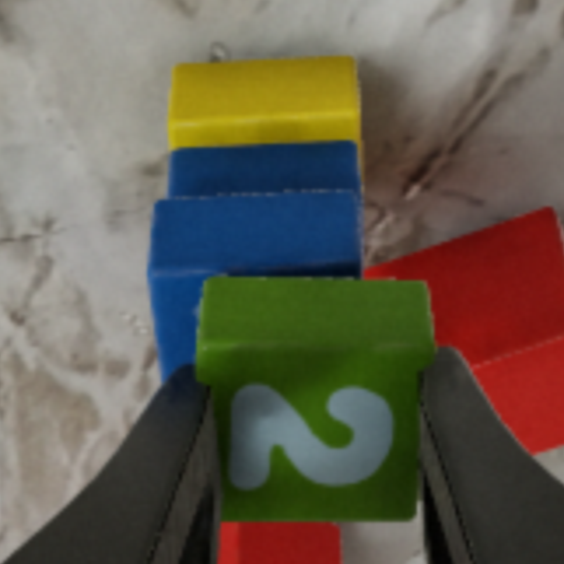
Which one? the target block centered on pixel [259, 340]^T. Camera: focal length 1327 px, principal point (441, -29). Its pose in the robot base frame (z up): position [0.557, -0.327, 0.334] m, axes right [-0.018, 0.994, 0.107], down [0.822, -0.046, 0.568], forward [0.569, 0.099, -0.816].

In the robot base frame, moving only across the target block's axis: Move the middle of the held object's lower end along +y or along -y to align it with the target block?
-y
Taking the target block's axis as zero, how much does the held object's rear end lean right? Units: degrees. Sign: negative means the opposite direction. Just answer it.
-1.5
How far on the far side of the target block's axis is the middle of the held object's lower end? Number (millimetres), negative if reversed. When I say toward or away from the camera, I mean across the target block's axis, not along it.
-1
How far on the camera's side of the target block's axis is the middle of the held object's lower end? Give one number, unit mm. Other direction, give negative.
1
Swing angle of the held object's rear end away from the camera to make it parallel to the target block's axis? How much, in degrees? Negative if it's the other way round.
10.9
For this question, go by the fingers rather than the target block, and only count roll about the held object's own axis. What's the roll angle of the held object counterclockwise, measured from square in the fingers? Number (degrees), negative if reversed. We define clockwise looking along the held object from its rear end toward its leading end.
-5.5
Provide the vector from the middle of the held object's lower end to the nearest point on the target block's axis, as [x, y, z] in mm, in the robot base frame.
[0.4, -6.9, 0.0]
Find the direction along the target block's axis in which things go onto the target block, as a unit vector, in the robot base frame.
[0.00, 0.00, -1.00]
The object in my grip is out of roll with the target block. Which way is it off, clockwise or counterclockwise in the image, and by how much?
Clockwise, by 5.4°.
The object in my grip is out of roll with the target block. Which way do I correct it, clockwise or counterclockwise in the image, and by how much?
Counterclockwise, by 5.4°.
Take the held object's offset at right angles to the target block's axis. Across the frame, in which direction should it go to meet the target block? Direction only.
left
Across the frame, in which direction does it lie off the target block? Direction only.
right
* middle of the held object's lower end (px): (311, 363)
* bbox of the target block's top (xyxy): [142, 260, 364, 414]
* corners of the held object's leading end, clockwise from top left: (203, 271), (428, 275), (410, 447), (199, 446)
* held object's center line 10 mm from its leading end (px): (311, 416)
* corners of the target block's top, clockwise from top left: (142, 275), (361, 260), (364, 398), (164, 414)
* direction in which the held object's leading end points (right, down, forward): [-0.09, -0.40, 0.91]
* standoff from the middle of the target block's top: 5 mm
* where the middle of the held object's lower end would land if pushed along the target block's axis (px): (310, 334)
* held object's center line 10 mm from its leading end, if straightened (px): (313, 427)
